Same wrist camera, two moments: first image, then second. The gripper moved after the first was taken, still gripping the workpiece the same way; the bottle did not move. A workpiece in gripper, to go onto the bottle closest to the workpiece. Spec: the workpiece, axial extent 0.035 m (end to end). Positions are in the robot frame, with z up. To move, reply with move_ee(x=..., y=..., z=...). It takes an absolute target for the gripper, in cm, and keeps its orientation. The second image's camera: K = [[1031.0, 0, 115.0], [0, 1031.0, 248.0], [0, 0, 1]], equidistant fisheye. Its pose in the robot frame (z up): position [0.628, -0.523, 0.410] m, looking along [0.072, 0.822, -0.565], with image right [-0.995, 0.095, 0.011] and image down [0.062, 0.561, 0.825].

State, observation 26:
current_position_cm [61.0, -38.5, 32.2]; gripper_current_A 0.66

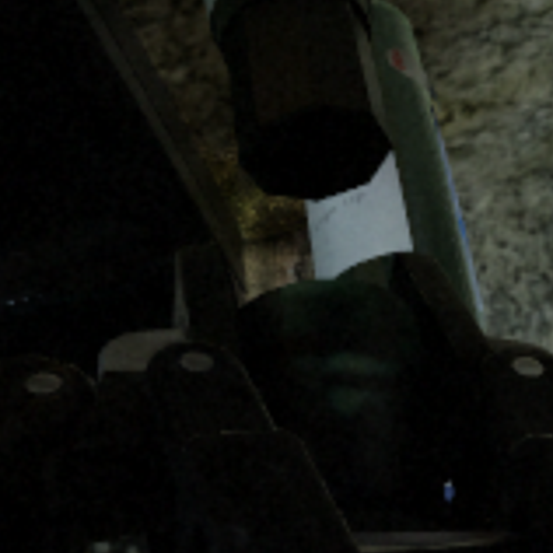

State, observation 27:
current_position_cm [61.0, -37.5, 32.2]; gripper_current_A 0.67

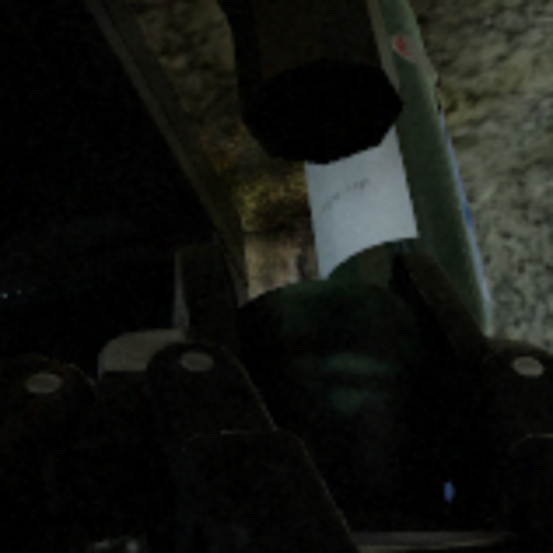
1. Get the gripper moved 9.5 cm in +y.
move_ee(x=61.0, y=-28.0, z=32.2)
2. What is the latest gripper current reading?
0.67 A
